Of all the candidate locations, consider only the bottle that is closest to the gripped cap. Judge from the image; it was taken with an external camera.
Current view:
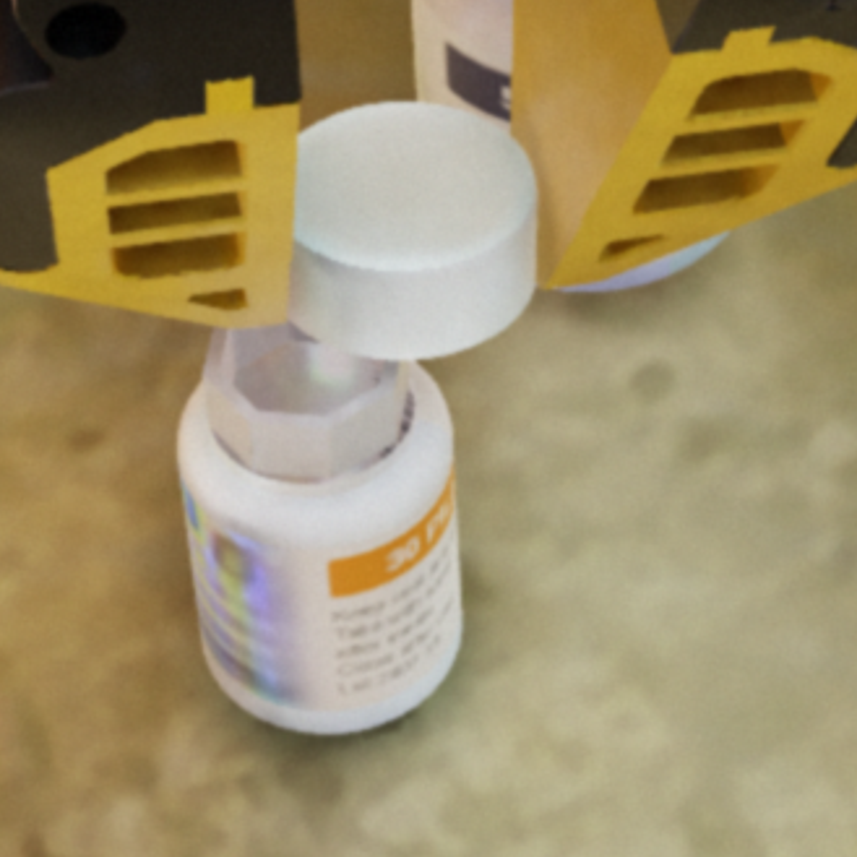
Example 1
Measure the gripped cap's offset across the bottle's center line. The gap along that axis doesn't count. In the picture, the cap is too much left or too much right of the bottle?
Too much right

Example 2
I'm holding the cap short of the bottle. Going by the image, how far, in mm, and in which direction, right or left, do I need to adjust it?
9 mm, left

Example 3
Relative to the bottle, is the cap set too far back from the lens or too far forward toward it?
Too far back from the lens, 4 mm.

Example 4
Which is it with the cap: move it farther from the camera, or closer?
Move it closer to the camera, 4 mm.

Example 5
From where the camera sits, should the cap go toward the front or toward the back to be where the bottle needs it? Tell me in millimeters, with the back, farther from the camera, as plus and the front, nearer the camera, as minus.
-4 mm

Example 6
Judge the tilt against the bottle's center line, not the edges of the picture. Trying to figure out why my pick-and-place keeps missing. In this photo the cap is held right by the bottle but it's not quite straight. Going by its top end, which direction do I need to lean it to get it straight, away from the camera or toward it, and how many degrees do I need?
Toward the camera, 7°

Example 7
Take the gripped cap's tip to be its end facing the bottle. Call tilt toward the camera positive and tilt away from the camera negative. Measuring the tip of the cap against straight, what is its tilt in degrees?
+7°

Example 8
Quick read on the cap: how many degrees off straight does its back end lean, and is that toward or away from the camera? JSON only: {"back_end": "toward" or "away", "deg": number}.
{"back_end": "away", "deg": 7}

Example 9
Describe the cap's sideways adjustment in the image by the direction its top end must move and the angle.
Left, 2°

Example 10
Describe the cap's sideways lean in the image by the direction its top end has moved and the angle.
Right, 2°
